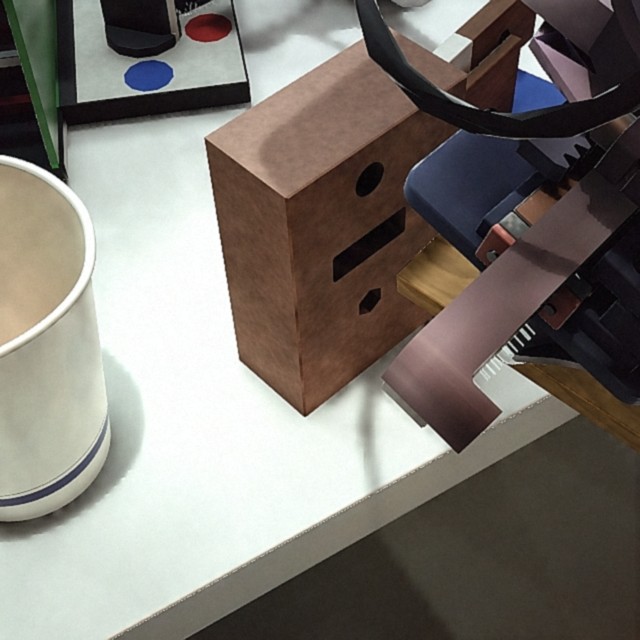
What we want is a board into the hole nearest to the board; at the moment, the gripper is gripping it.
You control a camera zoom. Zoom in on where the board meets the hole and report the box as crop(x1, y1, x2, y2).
crop(230, 150, 480, 400)
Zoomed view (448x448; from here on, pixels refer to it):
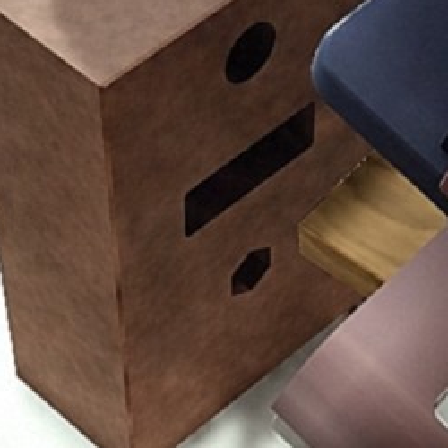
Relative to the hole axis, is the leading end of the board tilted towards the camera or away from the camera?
Towards
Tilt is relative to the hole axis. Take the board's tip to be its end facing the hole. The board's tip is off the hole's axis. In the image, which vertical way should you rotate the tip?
Up
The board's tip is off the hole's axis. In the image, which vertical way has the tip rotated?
Down
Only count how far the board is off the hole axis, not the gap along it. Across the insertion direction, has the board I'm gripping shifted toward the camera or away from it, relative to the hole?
It has shifted away from the camera.
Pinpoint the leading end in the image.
(351, 185)
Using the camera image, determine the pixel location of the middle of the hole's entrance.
(250, 168)
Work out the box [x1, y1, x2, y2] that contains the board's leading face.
[295, 116, 405, 253]
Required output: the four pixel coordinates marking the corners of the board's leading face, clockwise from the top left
(295, 222), (405, 116), (405, 149), (297, 253)
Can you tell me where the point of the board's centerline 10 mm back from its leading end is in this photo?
(402, 217)
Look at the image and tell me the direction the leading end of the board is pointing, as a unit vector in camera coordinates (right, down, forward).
[-0.73, -0.52, 0.44]
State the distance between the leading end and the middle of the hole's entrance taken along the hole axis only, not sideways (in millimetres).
14.0
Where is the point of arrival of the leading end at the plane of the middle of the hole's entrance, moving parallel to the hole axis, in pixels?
(286, 138)
